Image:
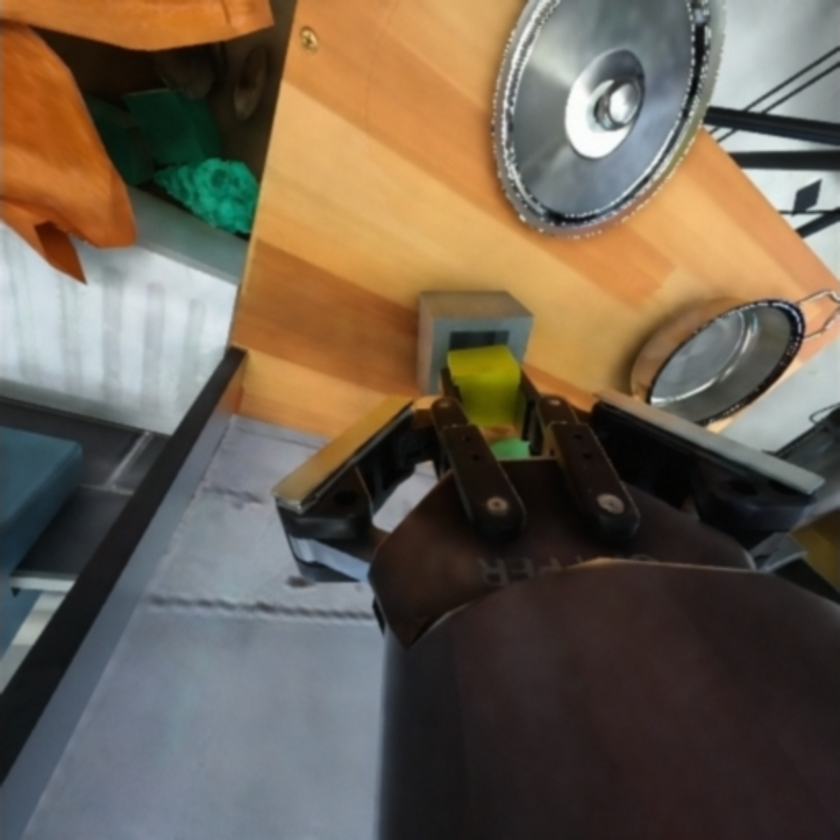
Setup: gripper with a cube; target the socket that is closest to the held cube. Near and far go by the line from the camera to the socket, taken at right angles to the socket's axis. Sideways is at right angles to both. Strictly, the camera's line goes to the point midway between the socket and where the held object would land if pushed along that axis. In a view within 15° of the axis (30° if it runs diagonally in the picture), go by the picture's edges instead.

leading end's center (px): (477, 373)
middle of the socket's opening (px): (476, 358)
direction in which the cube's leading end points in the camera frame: [-0.01, -0.55, 0.84]
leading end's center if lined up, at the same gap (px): (478, 362)
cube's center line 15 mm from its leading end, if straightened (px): (485, 389)
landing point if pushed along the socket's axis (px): (475, 370)

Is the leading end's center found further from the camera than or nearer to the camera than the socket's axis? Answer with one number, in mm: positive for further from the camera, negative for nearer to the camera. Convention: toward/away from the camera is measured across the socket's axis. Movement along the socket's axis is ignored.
+6

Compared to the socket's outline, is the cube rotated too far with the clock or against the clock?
against

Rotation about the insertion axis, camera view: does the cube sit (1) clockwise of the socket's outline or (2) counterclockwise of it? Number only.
2

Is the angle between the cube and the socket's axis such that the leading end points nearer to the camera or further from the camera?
further

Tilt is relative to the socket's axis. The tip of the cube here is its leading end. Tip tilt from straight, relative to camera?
8.4° away from the camera.

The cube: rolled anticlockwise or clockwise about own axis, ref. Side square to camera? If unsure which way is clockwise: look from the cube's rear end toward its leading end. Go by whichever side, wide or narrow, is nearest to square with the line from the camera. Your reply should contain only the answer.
clockwise
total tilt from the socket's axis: 9.2°
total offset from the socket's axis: 7 mm
